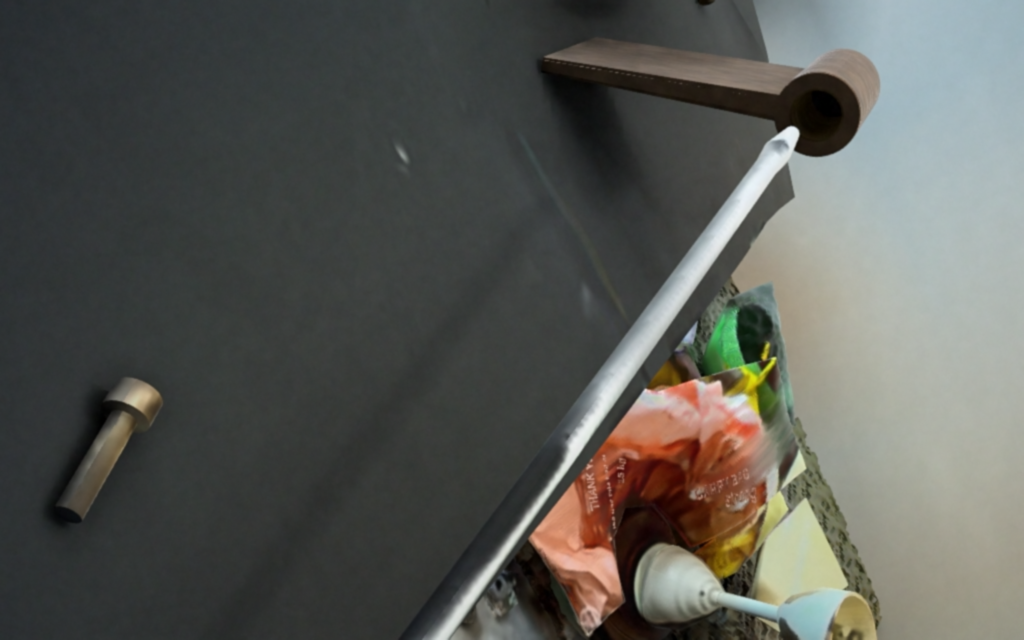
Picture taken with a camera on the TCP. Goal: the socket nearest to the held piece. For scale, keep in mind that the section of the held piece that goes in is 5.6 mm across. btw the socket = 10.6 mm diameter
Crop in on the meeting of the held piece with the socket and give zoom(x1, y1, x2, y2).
zoom(750, 60, 870, 180)
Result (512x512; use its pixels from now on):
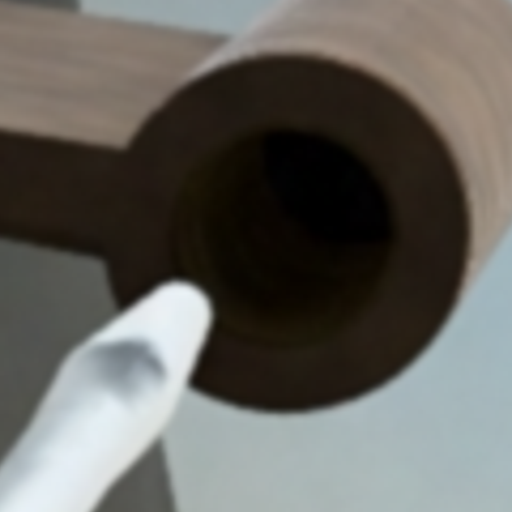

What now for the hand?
Tilt the held piece's tail end 4° right and 10° up in the image, pivoting on its leading end. Shift the held piece 2.5 mm right. Then slide it straight in.

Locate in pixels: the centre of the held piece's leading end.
(178, 313)

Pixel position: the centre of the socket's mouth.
(283, 236)

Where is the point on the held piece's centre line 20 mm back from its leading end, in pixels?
(69, 466)

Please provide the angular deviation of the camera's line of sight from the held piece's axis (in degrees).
24°

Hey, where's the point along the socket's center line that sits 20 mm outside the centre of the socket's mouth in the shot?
(220, 308)

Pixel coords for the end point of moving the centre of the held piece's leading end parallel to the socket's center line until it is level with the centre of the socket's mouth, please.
(231, 254)

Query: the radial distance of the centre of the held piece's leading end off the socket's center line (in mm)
2.7 mm
